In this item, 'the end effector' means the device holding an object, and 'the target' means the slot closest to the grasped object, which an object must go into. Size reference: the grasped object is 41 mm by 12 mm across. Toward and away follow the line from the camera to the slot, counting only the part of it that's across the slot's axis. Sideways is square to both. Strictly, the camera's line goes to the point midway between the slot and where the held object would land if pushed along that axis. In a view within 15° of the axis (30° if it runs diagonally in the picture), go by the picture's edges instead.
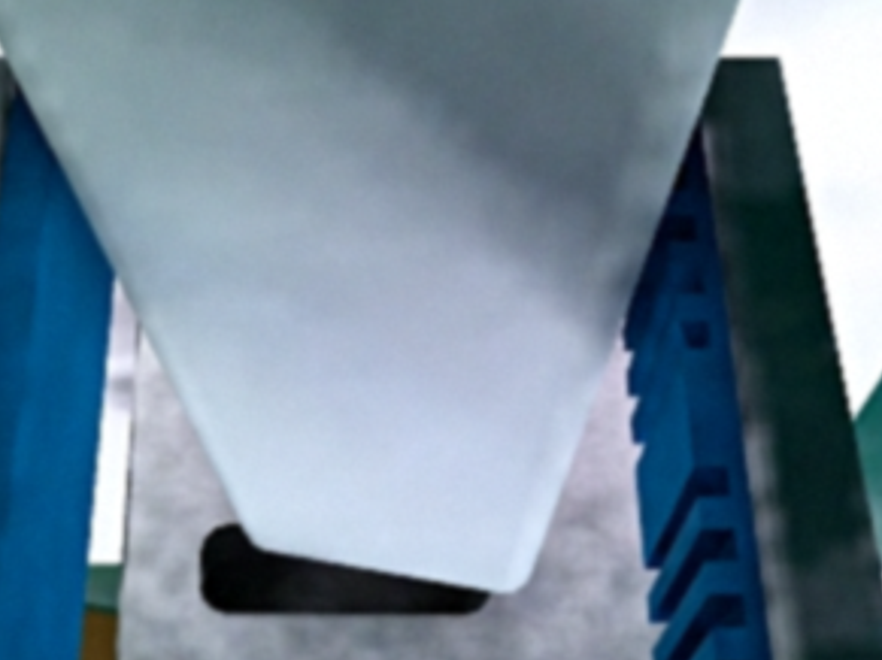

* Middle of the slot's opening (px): (348, 569)
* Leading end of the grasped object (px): (390, 529)
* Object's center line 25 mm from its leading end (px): (386, 482)
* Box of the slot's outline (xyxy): [197, 522, 493, 614]
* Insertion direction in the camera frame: [-0.18, 0.39, 0.91]
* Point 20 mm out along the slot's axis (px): (362, 532)
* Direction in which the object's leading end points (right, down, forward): [-0.04, 0.35, 0.93]
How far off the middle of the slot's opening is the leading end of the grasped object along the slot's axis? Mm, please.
Can't tell exactly when looking along the axis: about 0 to 16 mm. A look from the side would help.
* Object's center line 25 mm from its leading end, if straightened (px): (415, 475)
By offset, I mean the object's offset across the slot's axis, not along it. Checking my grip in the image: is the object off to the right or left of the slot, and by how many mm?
Right, 3 mm
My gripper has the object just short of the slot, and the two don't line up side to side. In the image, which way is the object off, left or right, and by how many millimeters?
Right, 3 mm
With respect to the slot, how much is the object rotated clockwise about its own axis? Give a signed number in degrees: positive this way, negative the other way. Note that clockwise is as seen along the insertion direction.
+11.7
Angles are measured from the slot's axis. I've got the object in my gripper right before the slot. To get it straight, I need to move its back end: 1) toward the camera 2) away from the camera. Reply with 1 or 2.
2
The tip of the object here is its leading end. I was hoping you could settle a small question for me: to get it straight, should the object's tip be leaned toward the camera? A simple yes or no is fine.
Yes
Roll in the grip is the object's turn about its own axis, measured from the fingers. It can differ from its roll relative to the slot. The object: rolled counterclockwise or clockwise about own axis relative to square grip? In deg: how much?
Clockwise, 11.6°
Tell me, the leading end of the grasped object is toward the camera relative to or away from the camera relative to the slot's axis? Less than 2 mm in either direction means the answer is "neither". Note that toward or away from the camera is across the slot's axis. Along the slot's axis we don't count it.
Away
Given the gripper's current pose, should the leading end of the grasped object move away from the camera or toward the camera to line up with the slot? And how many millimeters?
Toward, 5 mm
